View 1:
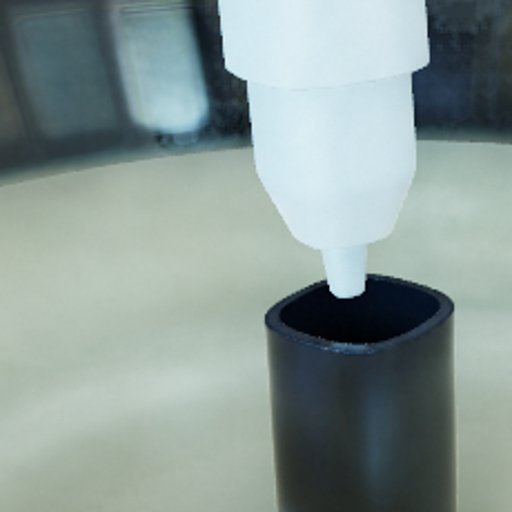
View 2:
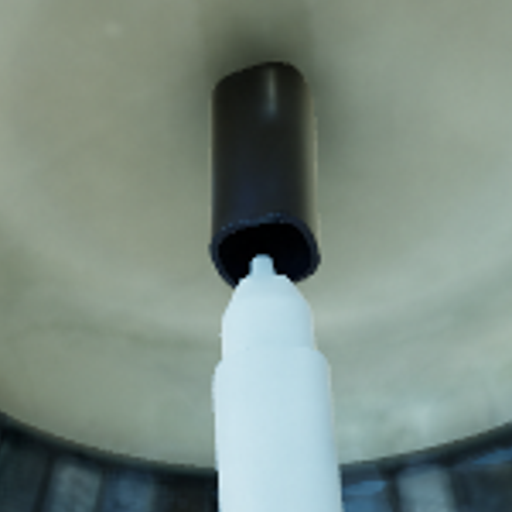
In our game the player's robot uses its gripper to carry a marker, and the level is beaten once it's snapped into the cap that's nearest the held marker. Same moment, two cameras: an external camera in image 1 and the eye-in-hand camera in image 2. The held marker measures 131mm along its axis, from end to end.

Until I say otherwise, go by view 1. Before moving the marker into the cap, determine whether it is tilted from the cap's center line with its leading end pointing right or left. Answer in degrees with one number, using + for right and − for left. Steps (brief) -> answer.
Leading end at (348,296)
20 mm back along its center line: (332,112)
If it were straight, that would be at (339,113)
The difference has a component of 7.4 px left
At about 10.26 px/mm, that's 7.4 / 10.26 = 0.7 mm
Its back end leans asin(0.7 / 20) = 2° that way, so its leading end points right
Answer: 2
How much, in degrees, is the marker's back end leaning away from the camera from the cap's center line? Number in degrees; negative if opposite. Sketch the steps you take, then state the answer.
Leading end at (348,296)
20 mm back along its center line: (332,112)
If it were straight, that would be at (339,113)
The difference has a component of 1.5 px away from the camera
At about 2.98 px/mm, that's 1.5 / 2.98 = 0.5 mm
Its back end leans asin(0.5 / 20) = 1° that way, so its leading end points towards the camera
Answer: 1
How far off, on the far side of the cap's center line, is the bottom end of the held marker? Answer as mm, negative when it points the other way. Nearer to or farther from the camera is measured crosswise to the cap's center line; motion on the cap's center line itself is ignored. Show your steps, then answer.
View 1: leading end at (348,296), cap at (360,310)
View 2: leading end at (261,259), cap at (265,255)
Let g be the gap along the axis, d the offset away from view 1's camera, and s the offset to the right in view 1
s ≈ -1.2 mm
In view 1 it looks 1.5 mm out along the axis: 0.91 g + 0.41 d = 1.5
In view 2 it looks -0.6 mm across the axis (right is positive): 0.84 d - 0.54 s = -0.6
Solving: g = 2.3 mm, d = -1.5 mm
Answer: -1.5
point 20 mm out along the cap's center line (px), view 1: (353,131)
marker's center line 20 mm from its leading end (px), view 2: (268,356)
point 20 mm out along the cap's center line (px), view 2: (267,352)
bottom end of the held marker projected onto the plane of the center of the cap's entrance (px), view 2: (261,248)
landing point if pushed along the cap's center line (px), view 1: (349,317)
